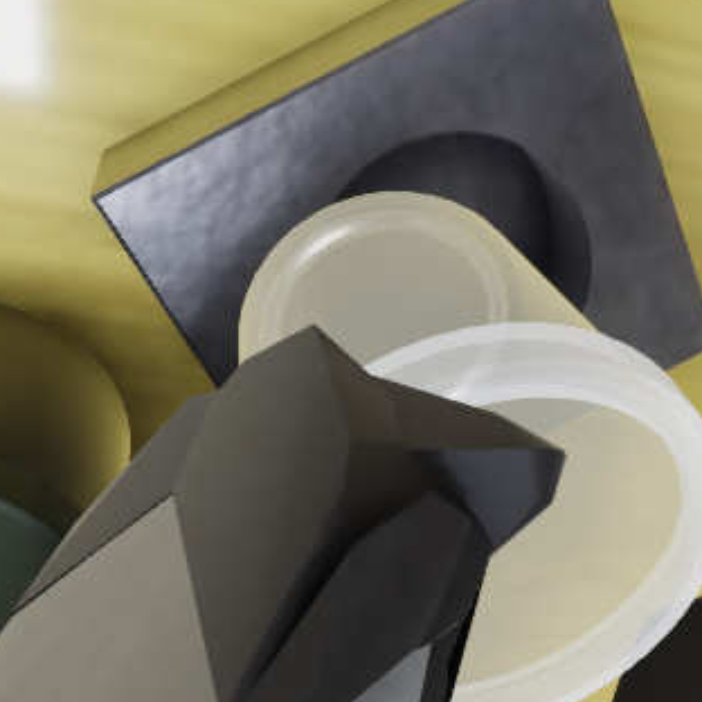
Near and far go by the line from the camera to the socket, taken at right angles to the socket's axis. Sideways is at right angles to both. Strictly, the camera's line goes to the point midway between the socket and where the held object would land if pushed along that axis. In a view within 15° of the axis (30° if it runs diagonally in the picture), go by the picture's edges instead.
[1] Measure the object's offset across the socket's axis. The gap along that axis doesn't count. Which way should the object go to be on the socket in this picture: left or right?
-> right
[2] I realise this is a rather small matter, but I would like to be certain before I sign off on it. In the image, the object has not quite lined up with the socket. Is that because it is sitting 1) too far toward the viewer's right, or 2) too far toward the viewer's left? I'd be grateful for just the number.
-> 2
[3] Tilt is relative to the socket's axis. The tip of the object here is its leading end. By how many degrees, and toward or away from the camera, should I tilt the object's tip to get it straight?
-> 10 degrees, away from the camera.
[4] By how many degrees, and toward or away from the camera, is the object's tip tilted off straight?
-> 10 degrees, toward the camera.
